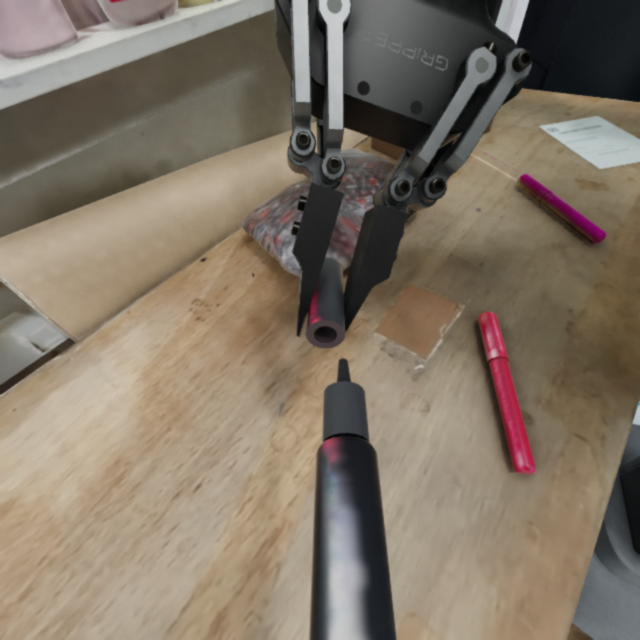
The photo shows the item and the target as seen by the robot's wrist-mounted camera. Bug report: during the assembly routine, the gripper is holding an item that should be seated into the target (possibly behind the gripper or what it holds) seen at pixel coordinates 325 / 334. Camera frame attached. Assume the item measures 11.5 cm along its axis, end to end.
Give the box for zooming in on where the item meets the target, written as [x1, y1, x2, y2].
[240, 250, 460, 470]
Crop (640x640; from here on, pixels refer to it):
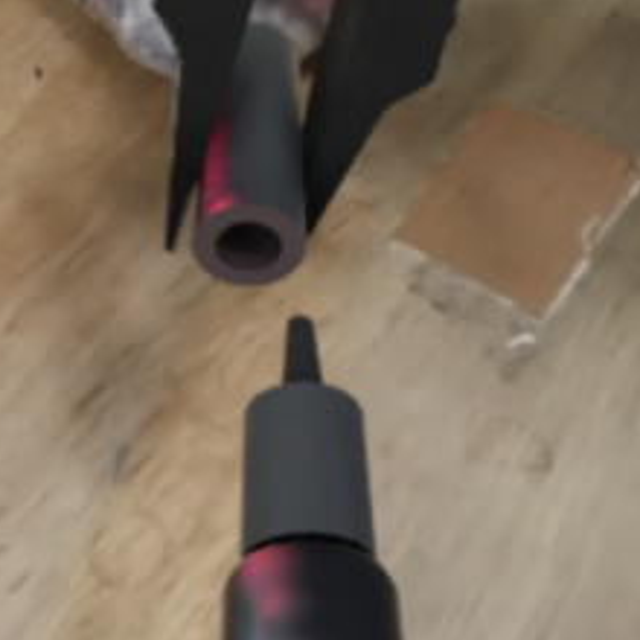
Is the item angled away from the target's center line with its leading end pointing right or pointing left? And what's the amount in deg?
0°
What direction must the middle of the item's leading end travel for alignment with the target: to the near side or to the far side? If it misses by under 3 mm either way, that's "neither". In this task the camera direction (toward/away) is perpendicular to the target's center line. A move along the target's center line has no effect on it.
Far side
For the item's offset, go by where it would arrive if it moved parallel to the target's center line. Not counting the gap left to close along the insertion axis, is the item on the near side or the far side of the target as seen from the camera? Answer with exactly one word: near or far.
near
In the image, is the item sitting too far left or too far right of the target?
Right
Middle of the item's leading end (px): (299, 322)
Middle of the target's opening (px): (248, 246)
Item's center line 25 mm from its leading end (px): (307, 541)
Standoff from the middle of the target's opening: 0.023 m
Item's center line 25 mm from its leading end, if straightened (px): (306, 541)
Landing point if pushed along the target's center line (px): (295, 187)
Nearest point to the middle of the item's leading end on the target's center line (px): (245, 382)
